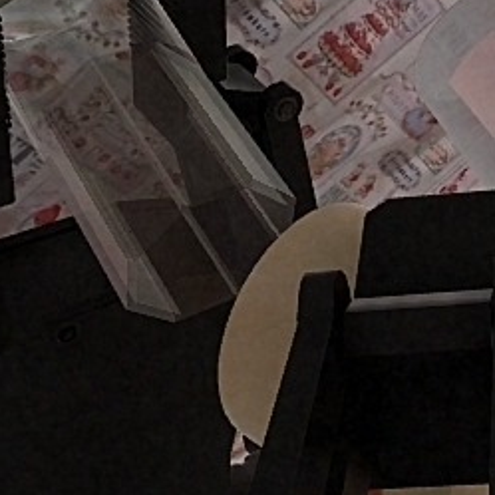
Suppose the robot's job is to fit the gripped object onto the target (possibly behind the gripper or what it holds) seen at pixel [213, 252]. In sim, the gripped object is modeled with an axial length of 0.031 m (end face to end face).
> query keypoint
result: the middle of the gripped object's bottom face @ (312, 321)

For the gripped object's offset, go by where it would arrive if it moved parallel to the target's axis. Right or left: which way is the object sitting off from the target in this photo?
right
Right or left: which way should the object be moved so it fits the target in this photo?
left
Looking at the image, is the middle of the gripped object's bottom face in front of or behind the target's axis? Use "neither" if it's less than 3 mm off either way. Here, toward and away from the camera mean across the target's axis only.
neither
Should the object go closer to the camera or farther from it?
Closer
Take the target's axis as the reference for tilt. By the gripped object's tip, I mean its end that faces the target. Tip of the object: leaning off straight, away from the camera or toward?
Away
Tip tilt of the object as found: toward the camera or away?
As found, the tip is tilted 10° away from the camera.
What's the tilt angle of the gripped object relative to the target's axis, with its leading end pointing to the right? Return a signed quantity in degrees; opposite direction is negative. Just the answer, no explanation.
-21
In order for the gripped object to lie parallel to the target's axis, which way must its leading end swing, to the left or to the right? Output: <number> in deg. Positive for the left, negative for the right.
-21
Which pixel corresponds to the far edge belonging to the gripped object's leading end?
(356, 377)
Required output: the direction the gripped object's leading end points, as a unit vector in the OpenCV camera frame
[-0.77, -0.27, 0.58]
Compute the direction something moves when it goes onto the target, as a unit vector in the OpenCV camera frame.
[-0.55, -0.61, 0.57]
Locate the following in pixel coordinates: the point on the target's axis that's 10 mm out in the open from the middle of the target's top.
(250, 311)
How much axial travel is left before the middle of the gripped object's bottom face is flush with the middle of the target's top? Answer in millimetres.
15.3 mm
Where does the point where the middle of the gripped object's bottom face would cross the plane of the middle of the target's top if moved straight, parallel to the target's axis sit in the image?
(252, 233)
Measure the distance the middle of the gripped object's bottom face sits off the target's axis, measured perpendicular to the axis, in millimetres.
5.5 mm
